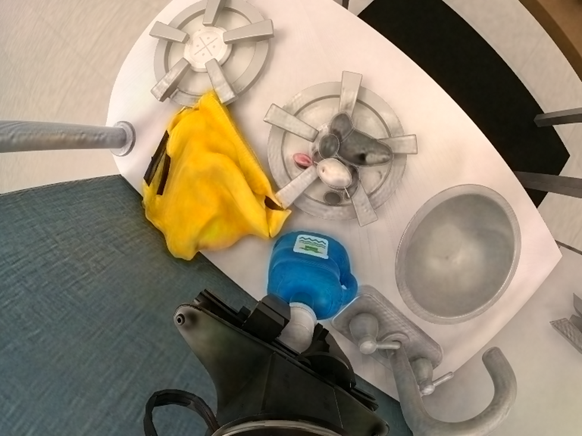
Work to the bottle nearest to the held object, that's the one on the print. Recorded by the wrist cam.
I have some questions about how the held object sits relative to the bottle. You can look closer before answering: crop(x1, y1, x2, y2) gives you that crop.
crop(250, 270, 350, 370)
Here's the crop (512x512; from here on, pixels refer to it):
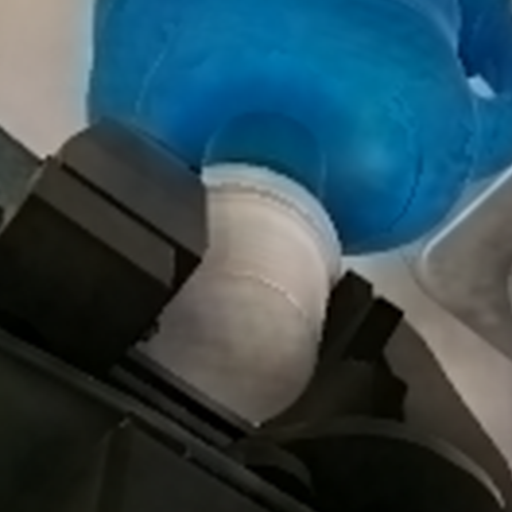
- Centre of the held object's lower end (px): (233, 259)
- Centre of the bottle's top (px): (257, 211)
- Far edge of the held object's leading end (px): (217, 350)
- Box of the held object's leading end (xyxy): [128, 162, 340, 352]
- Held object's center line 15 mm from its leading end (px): (228, 315)
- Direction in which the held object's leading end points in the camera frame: [0.06, -0.05, 1.00]
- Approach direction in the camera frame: [0.12, -0.19, 0.97]

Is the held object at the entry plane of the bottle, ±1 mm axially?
No
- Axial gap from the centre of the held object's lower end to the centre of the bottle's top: 7 mm
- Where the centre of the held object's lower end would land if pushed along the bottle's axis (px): (239, 230)

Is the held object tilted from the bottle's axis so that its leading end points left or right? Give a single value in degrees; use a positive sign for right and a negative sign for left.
-2

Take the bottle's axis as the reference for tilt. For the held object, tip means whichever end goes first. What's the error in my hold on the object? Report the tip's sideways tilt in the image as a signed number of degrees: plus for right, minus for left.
-2°

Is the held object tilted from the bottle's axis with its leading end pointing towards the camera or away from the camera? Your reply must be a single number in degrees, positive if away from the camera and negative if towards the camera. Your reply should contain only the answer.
9

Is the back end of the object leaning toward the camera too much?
Yes

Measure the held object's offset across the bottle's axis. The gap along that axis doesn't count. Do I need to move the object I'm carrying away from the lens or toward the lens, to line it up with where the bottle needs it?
I need to move it toward the lens.

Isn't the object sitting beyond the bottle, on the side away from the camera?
Yes
